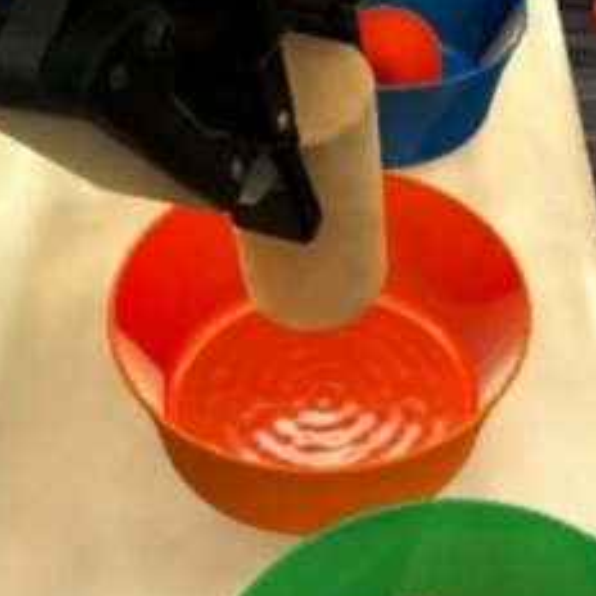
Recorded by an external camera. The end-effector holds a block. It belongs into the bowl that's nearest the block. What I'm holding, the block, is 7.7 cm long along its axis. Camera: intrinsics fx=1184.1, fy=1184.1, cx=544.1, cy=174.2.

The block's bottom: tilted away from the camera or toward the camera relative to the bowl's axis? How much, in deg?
11.1° away
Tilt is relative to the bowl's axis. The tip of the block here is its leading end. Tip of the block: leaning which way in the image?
Right
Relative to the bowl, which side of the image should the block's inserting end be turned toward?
Left
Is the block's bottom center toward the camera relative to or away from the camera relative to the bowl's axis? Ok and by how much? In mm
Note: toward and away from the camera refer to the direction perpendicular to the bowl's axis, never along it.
8.0 mm toward
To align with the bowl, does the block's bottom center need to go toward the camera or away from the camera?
Away
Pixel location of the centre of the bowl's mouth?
(327, 297)
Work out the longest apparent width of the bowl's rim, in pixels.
410
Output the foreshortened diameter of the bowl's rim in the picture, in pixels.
300
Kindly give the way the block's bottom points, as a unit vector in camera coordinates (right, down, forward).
[-0.06, 0.60, 0.79]
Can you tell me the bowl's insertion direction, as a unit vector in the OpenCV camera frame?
[-0.14, 0.75, 0.65]
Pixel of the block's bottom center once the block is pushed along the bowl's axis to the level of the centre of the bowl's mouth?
(315, 318)
